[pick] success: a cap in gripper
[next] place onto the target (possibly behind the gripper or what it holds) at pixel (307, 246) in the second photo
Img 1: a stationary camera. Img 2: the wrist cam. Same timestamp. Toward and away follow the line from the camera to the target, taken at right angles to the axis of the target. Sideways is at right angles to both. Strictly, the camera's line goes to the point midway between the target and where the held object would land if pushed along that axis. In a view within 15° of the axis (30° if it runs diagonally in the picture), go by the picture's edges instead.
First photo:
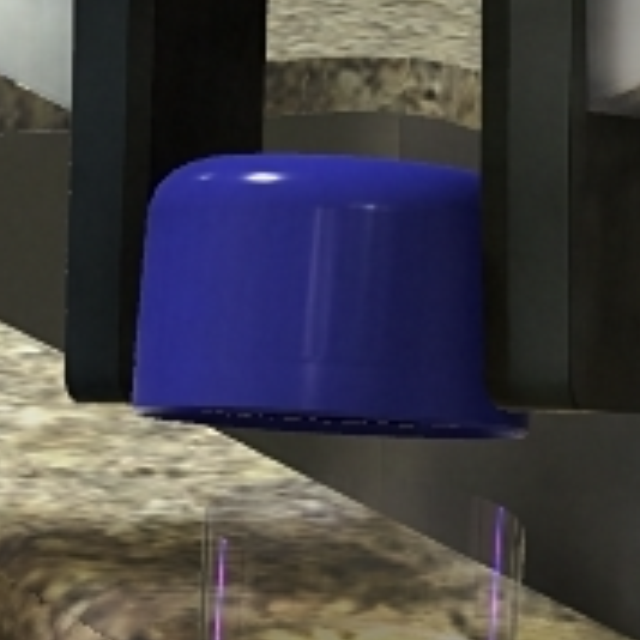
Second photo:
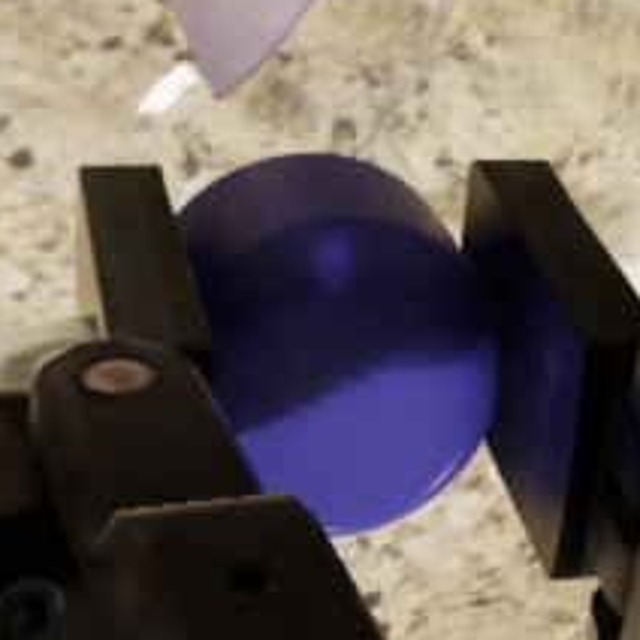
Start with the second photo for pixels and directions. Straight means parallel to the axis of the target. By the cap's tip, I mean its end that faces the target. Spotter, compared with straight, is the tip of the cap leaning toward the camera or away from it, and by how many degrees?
Away from the camera, 18°
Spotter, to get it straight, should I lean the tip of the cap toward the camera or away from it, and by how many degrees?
Toward the camera, 18°
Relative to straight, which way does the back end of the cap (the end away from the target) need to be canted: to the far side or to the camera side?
Far side
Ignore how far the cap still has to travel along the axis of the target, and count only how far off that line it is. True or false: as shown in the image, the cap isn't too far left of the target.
False
